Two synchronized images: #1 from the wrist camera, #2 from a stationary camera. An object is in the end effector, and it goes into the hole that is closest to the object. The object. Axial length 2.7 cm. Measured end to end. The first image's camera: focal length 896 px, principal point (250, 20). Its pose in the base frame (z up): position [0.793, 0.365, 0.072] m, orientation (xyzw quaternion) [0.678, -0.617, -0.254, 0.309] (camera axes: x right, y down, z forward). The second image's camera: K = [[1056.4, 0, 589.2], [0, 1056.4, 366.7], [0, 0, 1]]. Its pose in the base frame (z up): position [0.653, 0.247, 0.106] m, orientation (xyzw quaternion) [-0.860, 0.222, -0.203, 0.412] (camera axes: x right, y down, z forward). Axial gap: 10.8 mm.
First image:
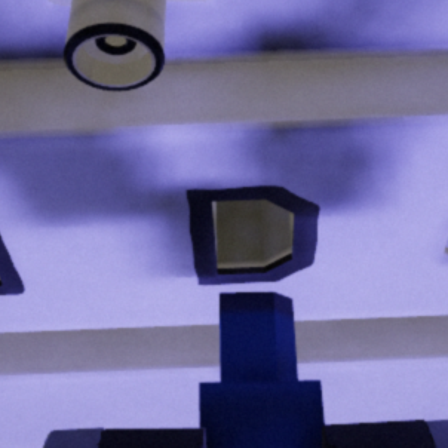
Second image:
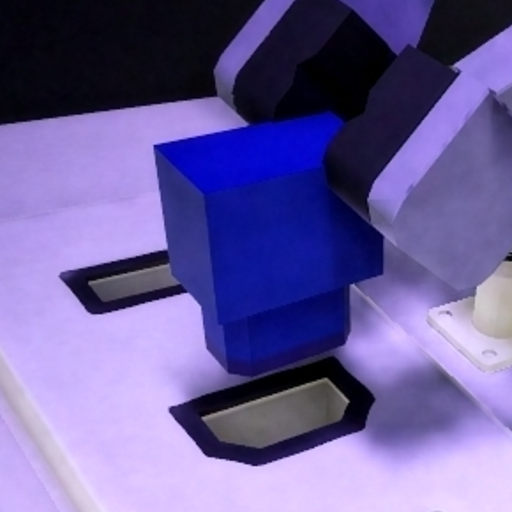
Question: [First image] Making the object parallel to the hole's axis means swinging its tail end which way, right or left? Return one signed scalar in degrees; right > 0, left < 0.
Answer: 0
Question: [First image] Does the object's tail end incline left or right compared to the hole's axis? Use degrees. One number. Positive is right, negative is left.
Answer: 0
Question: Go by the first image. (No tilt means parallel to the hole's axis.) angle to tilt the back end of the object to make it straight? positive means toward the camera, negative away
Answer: +3°
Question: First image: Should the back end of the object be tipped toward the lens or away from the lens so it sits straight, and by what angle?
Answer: Toward the lens, 3°
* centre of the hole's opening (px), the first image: (253, 238)
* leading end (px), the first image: (257, 320)
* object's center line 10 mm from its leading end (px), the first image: (260, 409)
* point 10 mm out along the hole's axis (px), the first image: (257, 314)
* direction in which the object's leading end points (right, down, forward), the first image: [-0.03, -0.77, 0.64]
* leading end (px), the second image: (284, 344)
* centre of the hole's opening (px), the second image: (282, 412)
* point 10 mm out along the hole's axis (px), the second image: (282, 350)
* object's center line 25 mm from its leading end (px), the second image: (272, 162)
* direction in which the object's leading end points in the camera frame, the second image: [-0.12, 0.79, 0.60]
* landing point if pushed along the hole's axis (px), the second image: (284, 411)
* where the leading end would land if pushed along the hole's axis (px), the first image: (253, 238)
